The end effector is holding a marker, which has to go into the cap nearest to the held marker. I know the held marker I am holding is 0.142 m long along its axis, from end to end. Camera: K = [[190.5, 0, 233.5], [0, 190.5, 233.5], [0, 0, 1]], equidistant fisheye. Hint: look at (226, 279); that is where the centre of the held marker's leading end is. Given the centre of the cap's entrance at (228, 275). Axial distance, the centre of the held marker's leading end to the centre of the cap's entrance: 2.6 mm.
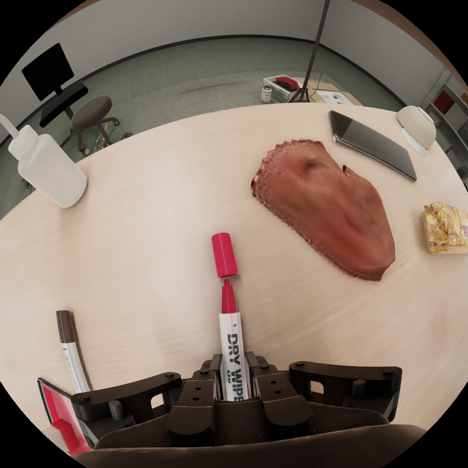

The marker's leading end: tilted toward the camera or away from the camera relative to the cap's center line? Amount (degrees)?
Away, 2°
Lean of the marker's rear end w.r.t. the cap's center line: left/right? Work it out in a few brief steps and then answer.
Leading end at (226, 279)
50 mm back along its center line: (232, 344)
If it were straight, that would be at (240, 342)
The difference has a component of 8.2 px left
At about 1.36 px/mm, that's 8.2 / 1.36 = 6.0 mm
Its rear end leans asin(6.0 / 50) = 7° that way, so its leading end points right
=> Left
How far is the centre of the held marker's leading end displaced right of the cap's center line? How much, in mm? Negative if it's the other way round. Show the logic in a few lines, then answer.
Leading end at (226, 279), cap at (228, 275)
Gap along the axis ≈ 2.6 mm
Pushed straight in, it lands at (225, 276)
Its miss has a component of 2.4 px left
Scale that way ≈ 1.32 px/mm
Offset = 2.4 / 1.32 = 1.8 mm
=> -1.8
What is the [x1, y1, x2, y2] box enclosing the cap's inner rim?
[219, 273, 237, 277]
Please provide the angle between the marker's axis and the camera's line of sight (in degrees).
82°
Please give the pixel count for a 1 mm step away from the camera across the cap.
0.2
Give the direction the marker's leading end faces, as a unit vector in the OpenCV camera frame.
[-0.09, -0.93, 0.37]
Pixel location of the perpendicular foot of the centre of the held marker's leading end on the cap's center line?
(228, 278)
